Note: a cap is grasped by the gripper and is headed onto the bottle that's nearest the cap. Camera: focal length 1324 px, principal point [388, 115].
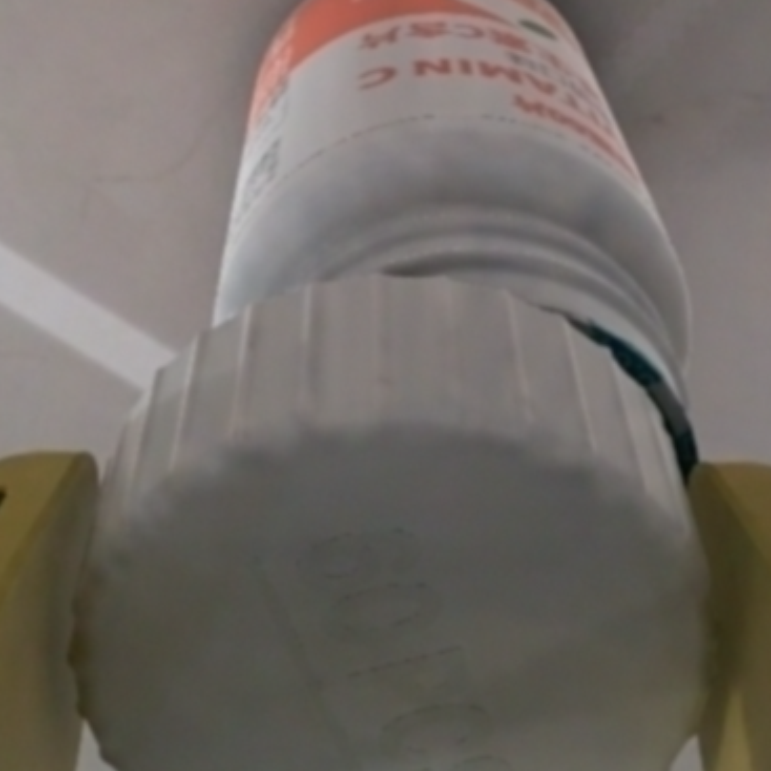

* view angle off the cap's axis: 42°
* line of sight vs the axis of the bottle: 40°
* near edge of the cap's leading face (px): [366, 270]
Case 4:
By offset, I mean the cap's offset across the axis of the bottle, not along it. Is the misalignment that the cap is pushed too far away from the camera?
No
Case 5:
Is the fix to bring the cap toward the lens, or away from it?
Away from the lens, 2.2 mm.
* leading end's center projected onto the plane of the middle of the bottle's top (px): [390, 486]
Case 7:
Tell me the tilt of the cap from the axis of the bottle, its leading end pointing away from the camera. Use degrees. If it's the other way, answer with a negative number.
-1
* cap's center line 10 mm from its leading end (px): [393, 619]
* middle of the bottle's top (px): [472, 502]
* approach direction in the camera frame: [-0.02, -0.40, 0.92]
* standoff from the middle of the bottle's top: 3.3 mm
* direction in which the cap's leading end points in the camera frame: [-0.02, -0.42, 0.91]
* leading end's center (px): [391, 515]
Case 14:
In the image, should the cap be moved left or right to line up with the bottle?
Right
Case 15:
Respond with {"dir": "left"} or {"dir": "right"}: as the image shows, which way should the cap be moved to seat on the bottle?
{"dir": "right"}
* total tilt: 1°
